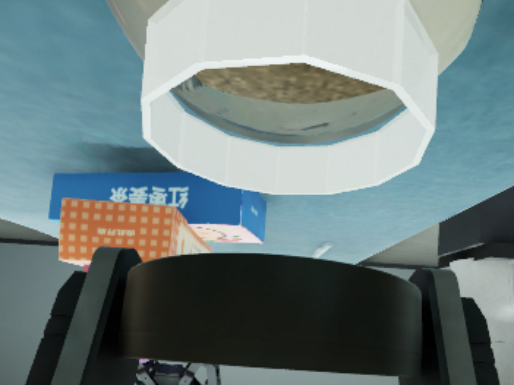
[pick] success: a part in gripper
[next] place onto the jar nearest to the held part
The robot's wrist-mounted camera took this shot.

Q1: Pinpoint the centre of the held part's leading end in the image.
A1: (274, 294)

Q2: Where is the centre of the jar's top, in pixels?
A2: (284, 151)

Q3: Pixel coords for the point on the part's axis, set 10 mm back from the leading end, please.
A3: (271, 336)

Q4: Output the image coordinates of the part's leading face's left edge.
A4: (137, 284)

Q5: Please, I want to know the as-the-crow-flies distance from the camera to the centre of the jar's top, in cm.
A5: 8.3 cm

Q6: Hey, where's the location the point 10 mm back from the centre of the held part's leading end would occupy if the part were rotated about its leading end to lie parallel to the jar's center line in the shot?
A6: (271, 336)

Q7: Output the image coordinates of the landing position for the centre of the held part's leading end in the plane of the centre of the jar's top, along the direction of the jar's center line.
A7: (282, 170)

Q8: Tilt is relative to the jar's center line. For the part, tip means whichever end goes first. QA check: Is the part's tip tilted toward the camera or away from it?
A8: The tip is tilted 8° away from the camera.

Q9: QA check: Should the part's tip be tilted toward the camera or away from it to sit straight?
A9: The tip should be tilted 8° toward the camera.

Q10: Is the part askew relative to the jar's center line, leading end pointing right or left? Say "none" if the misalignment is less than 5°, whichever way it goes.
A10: none

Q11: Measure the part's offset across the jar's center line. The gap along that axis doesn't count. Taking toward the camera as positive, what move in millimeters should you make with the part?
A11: 10.5 mm

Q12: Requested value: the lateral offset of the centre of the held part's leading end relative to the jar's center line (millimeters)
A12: 10.5 mm
